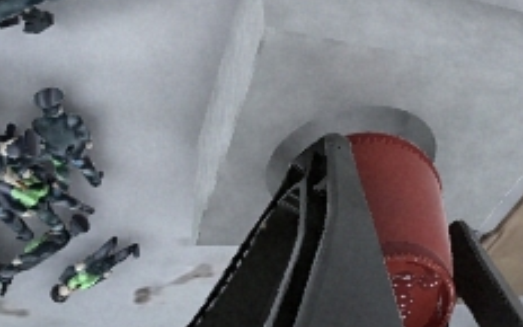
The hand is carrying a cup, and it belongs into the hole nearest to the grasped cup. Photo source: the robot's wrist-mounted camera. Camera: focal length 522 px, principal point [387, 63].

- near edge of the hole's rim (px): [339, 109]
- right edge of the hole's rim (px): [436, 145]
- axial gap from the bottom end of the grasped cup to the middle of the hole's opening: 11 mm
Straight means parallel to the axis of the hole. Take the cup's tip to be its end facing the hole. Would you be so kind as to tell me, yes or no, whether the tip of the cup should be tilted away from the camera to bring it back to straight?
No
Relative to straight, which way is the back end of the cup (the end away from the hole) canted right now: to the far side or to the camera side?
Camera side
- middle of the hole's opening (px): [353, 167]
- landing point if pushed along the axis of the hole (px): [352, 169]
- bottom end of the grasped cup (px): [361, 205]
